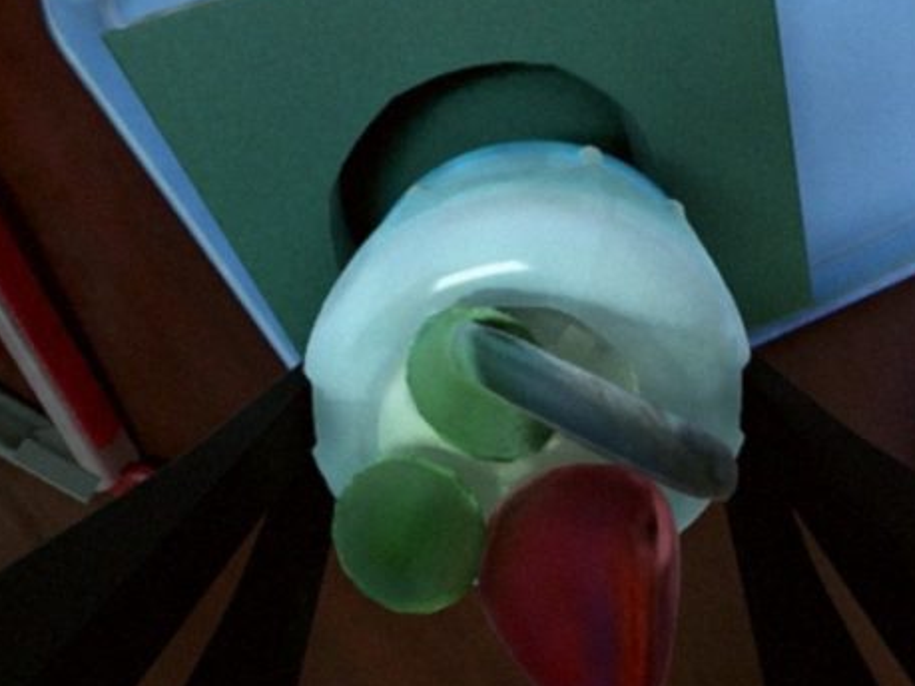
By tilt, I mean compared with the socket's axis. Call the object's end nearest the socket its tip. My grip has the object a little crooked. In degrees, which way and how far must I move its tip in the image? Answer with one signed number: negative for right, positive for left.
10°

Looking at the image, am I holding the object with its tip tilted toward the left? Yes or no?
No

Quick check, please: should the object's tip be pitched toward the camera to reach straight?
Yes

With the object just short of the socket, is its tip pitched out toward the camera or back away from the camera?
Back away from the camera

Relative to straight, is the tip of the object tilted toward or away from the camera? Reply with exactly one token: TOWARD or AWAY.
AWAY

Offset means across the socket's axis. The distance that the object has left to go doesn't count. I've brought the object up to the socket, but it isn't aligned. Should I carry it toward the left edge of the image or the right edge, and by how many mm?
The left edge, 0.8 mm

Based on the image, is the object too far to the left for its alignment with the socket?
No

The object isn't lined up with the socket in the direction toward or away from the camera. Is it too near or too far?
Too far

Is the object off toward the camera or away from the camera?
away from the camera
